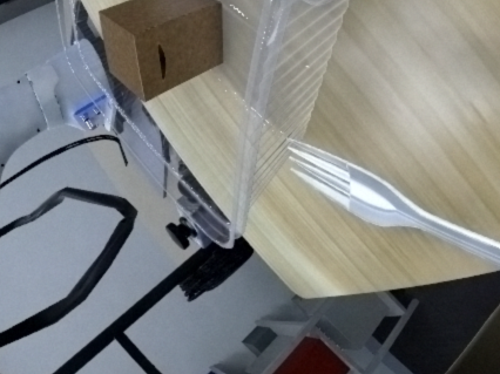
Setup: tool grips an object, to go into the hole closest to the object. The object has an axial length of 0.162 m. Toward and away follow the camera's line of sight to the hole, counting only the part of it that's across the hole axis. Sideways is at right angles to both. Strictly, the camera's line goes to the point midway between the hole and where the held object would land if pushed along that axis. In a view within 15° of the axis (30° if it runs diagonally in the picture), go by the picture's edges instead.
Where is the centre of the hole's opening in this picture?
(162, 61)
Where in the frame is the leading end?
(288, 152)
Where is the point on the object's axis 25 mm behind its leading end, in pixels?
(330, 174)
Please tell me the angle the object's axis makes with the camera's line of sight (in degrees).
52
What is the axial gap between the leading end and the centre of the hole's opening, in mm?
126
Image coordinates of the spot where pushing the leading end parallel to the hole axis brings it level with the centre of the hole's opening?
(144, 56)
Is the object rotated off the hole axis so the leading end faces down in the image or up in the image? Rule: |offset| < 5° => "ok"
ok
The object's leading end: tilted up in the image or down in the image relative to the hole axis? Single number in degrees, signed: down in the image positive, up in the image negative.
3
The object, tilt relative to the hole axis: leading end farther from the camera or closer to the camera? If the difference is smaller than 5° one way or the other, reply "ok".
Farther
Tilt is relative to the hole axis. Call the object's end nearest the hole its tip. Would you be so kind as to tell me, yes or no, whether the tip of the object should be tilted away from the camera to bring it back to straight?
No
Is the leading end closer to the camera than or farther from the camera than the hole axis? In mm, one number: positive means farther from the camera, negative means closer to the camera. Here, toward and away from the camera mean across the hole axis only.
-16
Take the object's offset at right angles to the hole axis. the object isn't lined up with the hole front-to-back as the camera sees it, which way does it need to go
back, away from the camera
